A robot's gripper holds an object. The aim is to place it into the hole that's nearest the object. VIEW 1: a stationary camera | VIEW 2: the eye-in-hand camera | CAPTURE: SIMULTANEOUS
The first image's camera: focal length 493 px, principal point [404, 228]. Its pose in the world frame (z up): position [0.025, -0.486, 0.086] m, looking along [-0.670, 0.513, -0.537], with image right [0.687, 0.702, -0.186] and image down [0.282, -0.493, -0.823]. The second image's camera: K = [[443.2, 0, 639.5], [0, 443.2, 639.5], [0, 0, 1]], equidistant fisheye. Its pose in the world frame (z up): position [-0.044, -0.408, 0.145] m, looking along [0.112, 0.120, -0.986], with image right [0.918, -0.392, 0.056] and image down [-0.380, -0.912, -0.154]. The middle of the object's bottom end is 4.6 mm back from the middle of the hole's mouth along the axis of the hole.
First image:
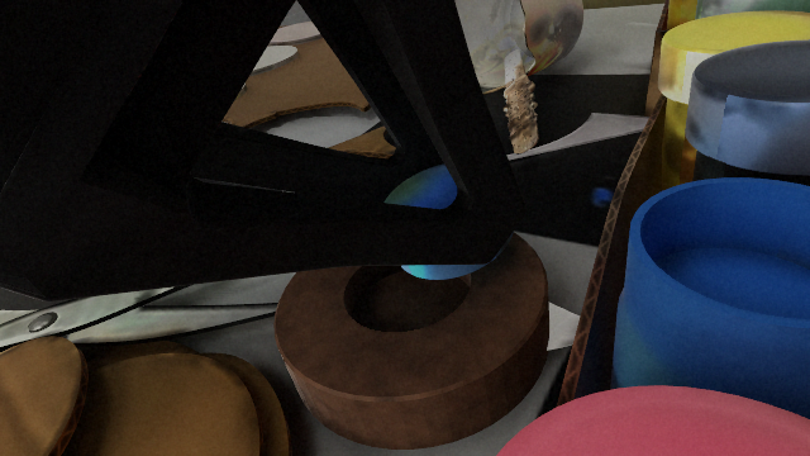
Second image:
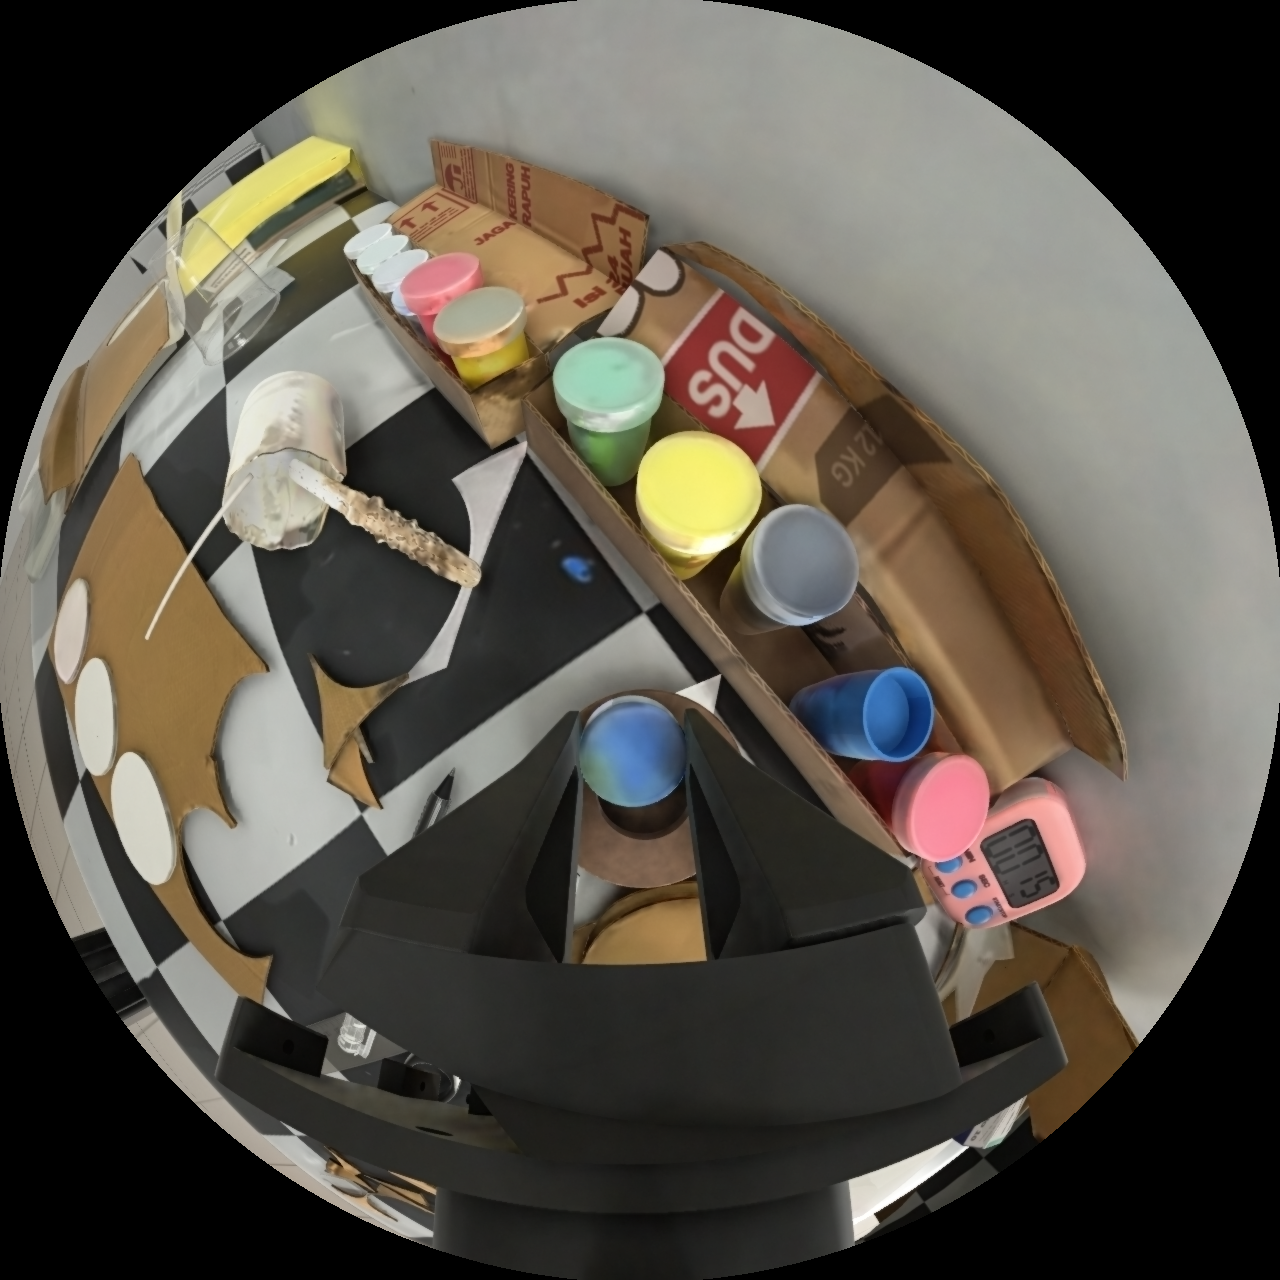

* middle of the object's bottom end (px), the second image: [632, 745]
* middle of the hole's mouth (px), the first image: [406, 284]
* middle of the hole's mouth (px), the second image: [646, 793]
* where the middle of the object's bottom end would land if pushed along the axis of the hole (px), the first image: [456, 252]
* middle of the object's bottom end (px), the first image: [453, 236]
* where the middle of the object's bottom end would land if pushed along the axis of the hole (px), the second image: [631, 744]
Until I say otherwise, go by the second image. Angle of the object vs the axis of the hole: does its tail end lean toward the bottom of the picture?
yes
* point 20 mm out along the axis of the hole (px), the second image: [651, 807]
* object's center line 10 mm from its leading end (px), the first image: [441, 203]
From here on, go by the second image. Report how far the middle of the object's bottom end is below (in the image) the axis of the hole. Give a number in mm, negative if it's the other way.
-14.7
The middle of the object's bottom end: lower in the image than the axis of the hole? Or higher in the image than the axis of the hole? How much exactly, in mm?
14.7 mm higher
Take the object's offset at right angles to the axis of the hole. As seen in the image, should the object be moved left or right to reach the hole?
Right
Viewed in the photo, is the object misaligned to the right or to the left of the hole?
Left
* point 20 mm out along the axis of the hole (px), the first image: [388, 210]
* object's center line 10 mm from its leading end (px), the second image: [633, 754]
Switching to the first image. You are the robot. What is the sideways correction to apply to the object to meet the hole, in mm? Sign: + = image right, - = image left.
-12.8 mm
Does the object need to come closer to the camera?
Yes.
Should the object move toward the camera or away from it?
toward
